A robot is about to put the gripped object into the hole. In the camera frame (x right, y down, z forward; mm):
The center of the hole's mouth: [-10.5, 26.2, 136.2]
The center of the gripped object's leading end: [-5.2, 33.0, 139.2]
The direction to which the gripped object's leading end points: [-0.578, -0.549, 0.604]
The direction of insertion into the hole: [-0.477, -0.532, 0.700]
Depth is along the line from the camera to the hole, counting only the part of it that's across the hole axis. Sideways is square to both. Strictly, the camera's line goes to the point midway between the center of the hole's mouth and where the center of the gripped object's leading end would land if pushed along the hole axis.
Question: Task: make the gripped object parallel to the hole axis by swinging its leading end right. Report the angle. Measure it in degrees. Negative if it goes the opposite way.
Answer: 5
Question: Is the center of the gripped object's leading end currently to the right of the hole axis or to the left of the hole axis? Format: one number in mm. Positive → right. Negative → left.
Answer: 1.3
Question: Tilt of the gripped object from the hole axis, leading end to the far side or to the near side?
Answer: Near side
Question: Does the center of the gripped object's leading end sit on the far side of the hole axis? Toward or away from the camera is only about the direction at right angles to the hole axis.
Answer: Yes
